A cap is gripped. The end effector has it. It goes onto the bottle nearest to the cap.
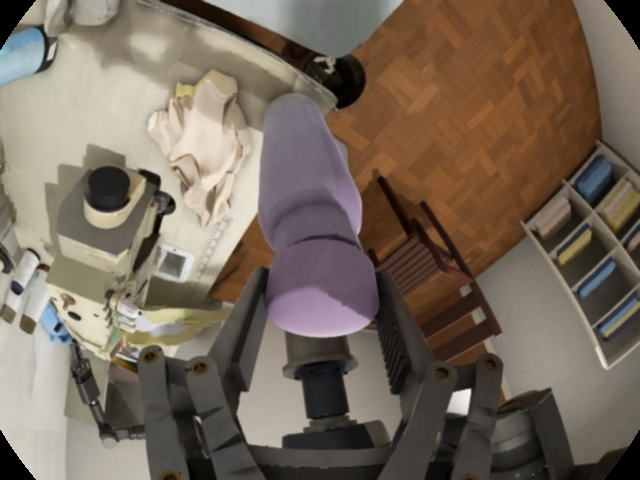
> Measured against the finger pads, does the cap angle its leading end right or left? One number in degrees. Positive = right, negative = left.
-1
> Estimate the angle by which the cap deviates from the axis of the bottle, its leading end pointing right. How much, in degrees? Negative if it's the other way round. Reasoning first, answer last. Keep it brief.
Leading end at (321, 273)
20 mm back along its center line: (321, 306)
If it were straight, that would be at (328, 305)
The difference has a component of 6.4 px left
At about 2.03 px/mm, that's 6.4 / 2.03 = 3.2 mm
Its back end leans asin(3.2 / 20) = 9° that way, so its leading end points right
Answer: 9
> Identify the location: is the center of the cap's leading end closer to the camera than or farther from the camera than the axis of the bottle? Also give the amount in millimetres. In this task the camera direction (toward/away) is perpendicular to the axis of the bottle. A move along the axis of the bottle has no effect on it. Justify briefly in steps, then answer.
Leading end at (321, 273), bottle at (320, 266)
Gap along the axis ≈ 5.0 mm
Pushed straight on, it lands at (320, 266)
Its miss has a component of 0.3 px farther from the camera
Scale that way ≈ 1.09 px/mm
Offset = 0.3 / 1.09 = 0.3 mm
Answer: Farther, 0.3 mm
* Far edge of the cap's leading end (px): (326, 299)
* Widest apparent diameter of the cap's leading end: 103 px
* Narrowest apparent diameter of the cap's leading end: 61 px
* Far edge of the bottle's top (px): (324, 289)
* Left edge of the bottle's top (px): (276, 274)
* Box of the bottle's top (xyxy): [275, 234, 363, 290]
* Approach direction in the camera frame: [-0.15, -0.72, 0.68]
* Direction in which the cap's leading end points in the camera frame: [0.01, -0.73, 0.68]
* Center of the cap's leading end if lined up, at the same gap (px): (321, 273)
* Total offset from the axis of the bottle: 0.3 mm
